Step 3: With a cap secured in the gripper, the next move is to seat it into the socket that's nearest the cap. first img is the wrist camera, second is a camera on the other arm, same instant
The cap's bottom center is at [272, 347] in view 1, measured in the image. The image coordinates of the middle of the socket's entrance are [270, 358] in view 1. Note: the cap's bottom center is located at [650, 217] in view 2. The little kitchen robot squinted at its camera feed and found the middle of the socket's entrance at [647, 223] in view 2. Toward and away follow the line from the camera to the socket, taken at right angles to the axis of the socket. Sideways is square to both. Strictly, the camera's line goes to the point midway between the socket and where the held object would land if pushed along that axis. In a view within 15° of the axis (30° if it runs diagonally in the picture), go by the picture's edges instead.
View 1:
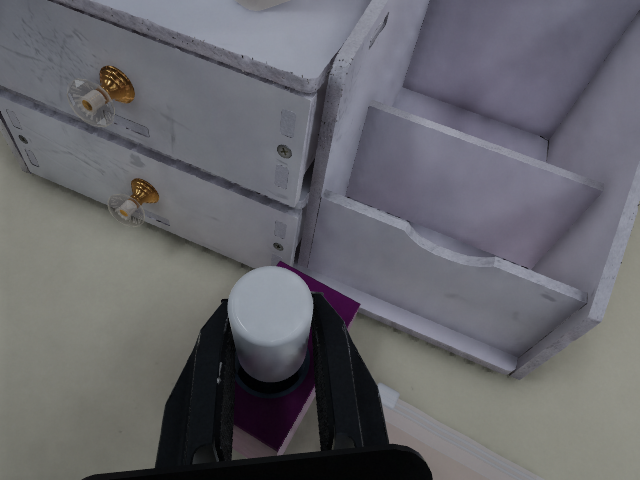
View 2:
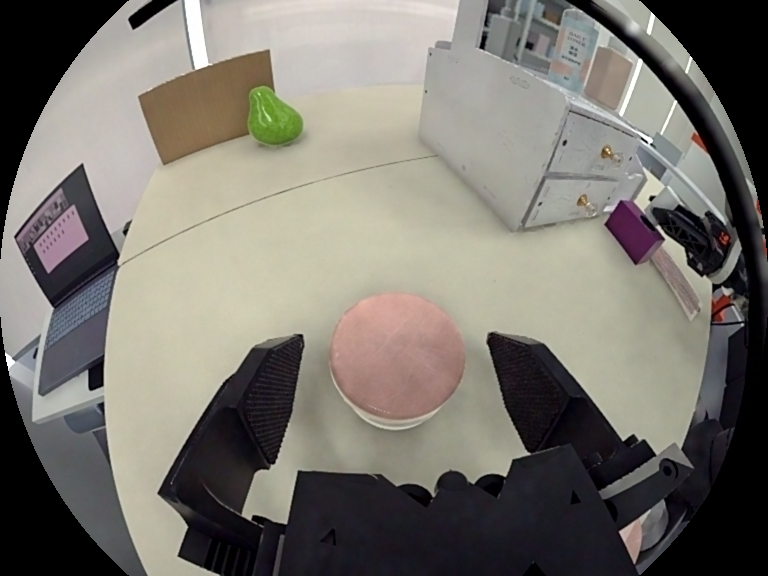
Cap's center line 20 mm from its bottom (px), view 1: [271, 328]
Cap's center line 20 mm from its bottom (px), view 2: [661, 206]
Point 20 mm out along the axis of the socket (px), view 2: [657, 210]
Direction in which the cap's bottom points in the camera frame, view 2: [-0.09, 0.47, 0.88]
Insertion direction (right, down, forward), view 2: [-0.05, 0.58, 0.82]
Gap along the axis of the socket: 7.5 mm
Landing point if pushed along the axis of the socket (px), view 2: [647, 222]
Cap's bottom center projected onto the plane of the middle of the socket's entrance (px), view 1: [271, 355]
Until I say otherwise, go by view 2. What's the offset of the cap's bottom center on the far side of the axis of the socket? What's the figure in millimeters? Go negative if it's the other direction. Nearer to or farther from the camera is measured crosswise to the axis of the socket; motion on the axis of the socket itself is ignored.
0.0
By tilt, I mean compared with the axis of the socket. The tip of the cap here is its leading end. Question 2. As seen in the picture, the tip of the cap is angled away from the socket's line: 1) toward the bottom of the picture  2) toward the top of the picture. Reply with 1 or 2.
2
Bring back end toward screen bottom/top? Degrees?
Toward screen top, 7.5°
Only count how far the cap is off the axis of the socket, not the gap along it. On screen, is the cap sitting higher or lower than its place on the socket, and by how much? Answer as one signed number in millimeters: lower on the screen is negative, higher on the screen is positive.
+1.0 mm
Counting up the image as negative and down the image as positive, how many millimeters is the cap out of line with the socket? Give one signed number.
-1.0 mm
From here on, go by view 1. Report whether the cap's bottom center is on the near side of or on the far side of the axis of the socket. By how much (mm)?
1.0 mm to the far side
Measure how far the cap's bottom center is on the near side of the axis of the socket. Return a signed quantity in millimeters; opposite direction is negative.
-1.0
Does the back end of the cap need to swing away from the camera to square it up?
Yes
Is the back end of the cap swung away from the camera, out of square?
No
